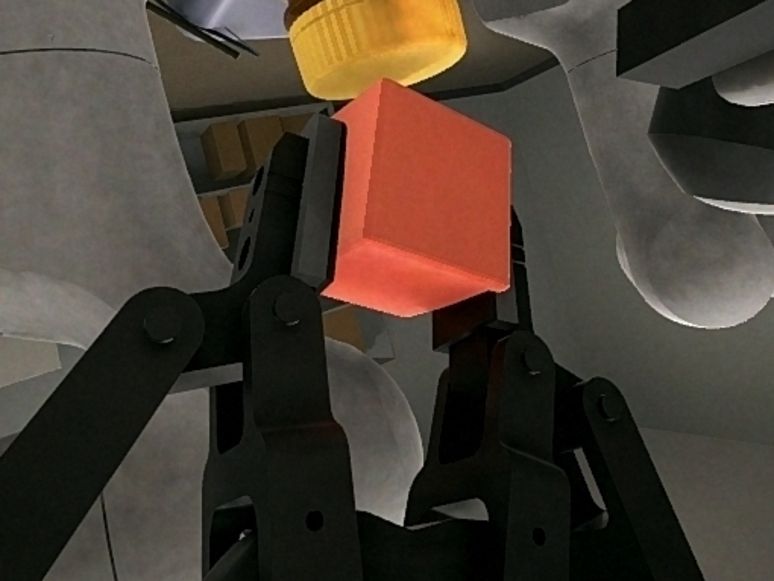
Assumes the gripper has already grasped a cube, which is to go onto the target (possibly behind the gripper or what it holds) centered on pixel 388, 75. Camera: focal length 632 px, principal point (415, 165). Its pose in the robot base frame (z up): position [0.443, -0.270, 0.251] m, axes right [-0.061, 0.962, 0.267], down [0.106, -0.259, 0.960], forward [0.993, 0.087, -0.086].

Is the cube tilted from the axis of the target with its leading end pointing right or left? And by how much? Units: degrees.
right, 18°

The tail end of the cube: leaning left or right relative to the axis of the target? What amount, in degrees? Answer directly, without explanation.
left, 18°

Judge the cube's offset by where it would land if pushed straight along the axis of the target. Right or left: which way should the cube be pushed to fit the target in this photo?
It should be pushed to the right.

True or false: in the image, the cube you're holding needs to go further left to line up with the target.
False

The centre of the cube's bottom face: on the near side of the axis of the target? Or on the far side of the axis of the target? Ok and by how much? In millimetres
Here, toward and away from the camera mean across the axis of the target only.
far side, 0.2 mm

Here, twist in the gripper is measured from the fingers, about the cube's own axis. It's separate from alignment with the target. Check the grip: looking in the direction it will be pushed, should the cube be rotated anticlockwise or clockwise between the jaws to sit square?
It should be rotated anticlockwise between the jaws.

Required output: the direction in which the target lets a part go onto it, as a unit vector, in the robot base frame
[0.00, 0.00, -1.00]

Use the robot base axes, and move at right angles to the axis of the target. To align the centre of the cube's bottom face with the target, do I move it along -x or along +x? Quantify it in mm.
-x, 0.3 mm

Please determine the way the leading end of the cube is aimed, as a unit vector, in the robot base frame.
[0.37, 0.34, -0.86]

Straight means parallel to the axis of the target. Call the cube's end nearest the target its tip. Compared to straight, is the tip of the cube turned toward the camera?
No

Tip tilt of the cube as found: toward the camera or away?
As found, the tip is tilted 25° away from the camera.

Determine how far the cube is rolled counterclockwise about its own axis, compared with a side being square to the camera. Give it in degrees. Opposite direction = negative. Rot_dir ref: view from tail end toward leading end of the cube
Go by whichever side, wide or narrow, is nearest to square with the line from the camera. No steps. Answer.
-33

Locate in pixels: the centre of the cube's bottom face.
(403, 138)

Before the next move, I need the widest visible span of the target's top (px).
163 px

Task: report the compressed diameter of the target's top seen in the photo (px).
38 px

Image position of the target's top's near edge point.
(383, 54)

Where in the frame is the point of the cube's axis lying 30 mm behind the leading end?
(390, 263)

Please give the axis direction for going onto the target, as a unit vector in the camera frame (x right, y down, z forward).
[-0.27, -0.96, 0.09]

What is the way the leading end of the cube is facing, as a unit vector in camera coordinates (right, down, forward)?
[0.08, -0.88, 0.47]

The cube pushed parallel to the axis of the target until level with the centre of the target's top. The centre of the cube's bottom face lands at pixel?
(386, 76)

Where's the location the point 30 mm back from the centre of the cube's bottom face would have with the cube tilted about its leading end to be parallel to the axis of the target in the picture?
(438, 266)
